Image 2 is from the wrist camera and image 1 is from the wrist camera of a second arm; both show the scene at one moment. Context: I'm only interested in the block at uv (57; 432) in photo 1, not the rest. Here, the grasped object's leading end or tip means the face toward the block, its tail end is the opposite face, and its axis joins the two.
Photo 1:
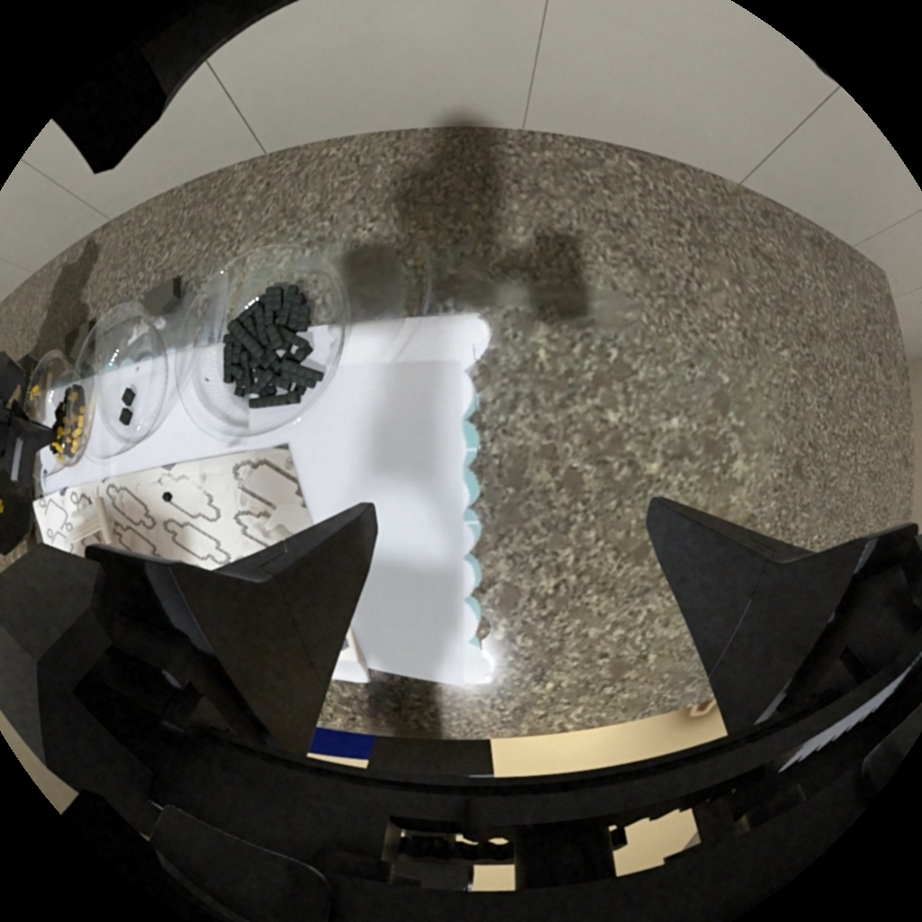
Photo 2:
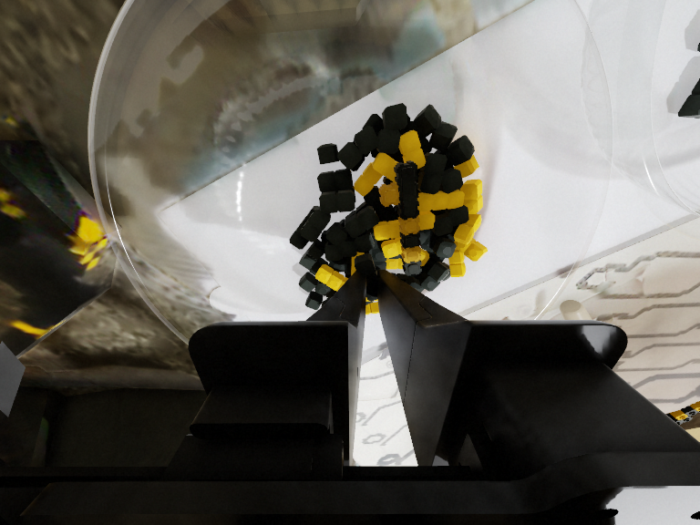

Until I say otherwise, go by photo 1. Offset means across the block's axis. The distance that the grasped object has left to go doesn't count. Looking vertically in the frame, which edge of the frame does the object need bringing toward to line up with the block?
The top edge
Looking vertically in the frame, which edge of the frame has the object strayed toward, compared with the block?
The bottom edge
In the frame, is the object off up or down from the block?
down
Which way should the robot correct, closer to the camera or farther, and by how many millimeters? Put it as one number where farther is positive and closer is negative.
+4.7 mm
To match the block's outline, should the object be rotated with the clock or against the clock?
with
